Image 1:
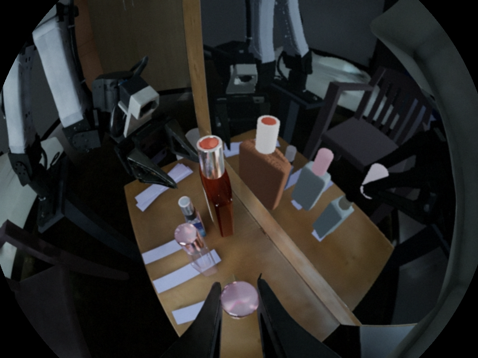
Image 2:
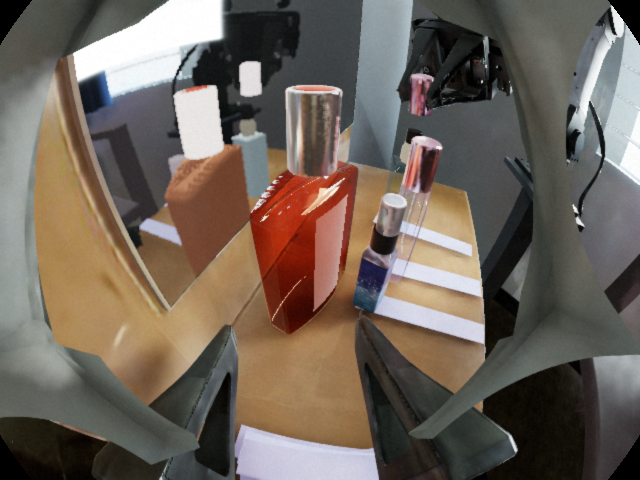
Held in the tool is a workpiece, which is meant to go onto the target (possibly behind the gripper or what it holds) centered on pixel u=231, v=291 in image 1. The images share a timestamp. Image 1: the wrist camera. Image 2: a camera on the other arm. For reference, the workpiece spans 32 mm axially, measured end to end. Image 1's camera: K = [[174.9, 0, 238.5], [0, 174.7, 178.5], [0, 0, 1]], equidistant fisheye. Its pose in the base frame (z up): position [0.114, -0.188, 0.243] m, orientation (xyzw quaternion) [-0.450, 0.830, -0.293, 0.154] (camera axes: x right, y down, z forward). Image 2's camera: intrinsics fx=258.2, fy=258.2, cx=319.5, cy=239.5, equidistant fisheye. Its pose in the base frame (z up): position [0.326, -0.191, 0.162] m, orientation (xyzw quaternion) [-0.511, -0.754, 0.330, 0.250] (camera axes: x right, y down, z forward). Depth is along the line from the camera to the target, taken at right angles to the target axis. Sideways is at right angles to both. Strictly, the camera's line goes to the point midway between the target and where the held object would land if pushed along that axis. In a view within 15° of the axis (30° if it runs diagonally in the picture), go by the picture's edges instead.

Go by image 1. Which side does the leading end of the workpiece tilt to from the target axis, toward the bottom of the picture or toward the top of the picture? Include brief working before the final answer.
Leading end at (238, 305)
30 mm back along its center line: (239, 298)
If it were straight, that would be at (239, 307)
The difference has a component of 9.2 px toward the top of the picture
At about 1.97 px/mm, that's 9.2 / 1.97 = 4.7 mm
Its rear end leans asin(4.7 / 30) = 9° that way, so its leading end points toward the bottom of the picture
Final answer: down
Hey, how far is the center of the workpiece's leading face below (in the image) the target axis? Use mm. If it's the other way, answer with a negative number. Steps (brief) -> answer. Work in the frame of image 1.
Leading end at (238, 305), target at (231, 291)
Gap along the axis ≈ 13.7 mm
Pushed straight on, it lands at (238, 304)
Its miss has a component of 13.1 px toward the bottom of the picture
Scale that way ≈ 1.32 px/mm
Offset = 13.1 / 1.32 = 9.9 mm
Final answer: 9.9
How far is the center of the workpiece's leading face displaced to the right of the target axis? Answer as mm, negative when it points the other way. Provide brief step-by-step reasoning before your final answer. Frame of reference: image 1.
Leading end at (238, 305), target at (231, 291)
Gap along the axis ≈ 13.7 mm
Pushed straight on, it lands at (238, 304)
Its miss has a component of 6.9 px to the right
Scale that way ≈ 1.43 px/mm
Offset = 6.9 / 1.43 = 4.8 mm
Final answer: 4.8
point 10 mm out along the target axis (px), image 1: (231, 290)
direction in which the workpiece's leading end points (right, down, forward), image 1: [-0.02, 0.74, 0.67]
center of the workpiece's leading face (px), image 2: (420, 112)
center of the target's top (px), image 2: (415, 130)
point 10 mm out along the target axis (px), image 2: (417, 118)
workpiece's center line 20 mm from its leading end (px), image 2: (421, 89)
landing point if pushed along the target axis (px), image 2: (417, 128)
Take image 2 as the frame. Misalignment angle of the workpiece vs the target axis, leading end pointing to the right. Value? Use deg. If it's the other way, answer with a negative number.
5
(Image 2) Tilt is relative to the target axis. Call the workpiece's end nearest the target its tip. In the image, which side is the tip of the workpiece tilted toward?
Right
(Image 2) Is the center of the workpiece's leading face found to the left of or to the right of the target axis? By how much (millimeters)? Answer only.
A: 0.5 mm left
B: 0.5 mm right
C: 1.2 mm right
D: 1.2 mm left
C
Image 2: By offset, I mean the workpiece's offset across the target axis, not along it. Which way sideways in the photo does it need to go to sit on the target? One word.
left
